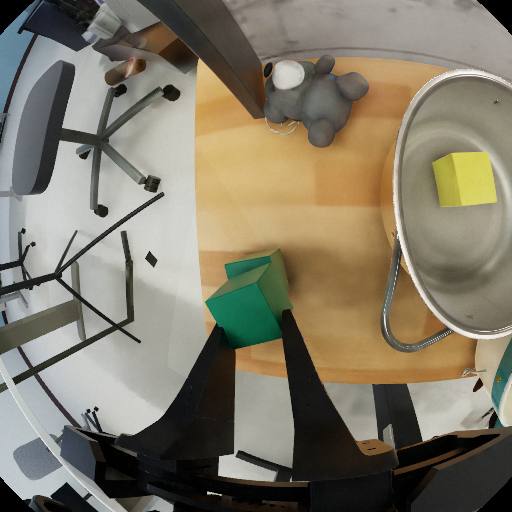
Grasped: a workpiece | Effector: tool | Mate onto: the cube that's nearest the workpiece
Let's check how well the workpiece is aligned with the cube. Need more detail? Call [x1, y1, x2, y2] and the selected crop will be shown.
[220, 230, 360, 370]
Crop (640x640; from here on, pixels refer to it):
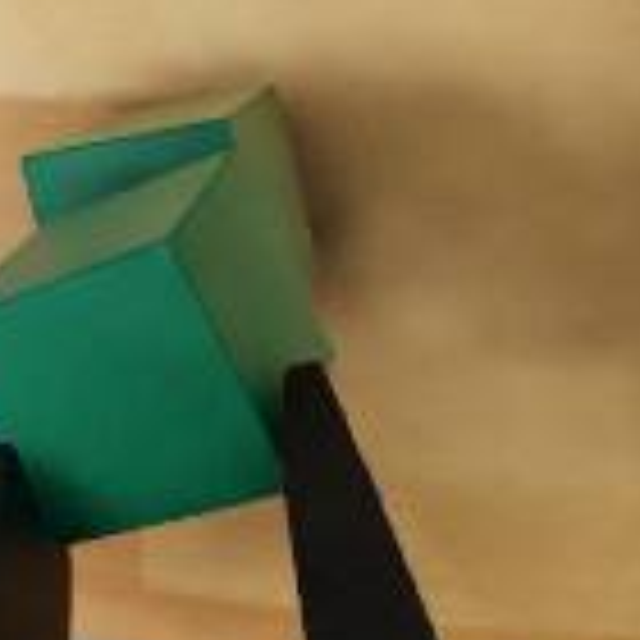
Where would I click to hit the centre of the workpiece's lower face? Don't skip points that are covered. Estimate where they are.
x=184, y=291
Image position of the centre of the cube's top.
x=143, y=248
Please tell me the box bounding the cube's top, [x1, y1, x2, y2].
[15, 116, 277, 364]
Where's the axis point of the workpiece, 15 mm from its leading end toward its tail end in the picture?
x=148, y=347
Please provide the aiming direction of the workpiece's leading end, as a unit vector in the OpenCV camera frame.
[0.28, -0.27, 0.92]
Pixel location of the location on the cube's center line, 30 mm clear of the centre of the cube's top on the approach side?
x=46, y=332
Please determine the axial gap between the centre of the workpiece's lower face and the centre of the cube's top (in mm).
4.2
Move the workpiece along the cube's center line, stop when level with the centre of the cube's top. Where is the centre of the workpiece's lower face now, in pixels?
x=194, y=280
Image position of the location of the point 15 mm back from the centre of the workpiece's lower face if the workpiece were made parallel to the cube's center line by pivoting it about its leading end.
x=143, y=335
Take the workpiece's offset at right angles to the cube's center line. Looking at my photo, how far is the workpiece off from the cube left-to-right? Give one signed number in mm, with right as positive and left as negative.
+6.8 mm
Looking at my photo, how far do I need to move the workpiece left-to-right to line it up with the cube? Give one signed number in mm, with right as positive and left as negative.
-6.8 mm
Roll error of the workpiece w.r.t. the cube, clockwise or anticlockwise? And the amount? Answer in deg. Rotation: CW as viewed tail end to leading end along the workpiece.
12° anticlockwise
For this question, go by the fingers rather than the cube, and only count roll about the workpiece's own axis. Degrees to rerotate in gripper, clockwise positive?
+11°
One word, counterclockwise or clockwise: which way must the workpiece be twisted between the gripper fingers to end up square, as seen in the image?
clockwise
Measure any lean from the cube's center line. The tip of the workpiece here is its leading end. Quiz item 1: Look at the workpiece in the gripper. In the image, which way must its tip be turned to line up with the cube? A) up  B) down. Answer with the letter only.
B
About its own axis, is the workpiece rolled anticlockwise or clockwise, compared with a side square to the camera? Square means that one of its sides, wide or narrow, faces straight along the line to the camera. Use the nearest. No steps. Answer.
Clockwise
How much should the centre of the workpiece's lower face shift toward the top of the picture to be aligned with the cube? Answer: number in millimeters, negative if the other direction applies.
+3.6
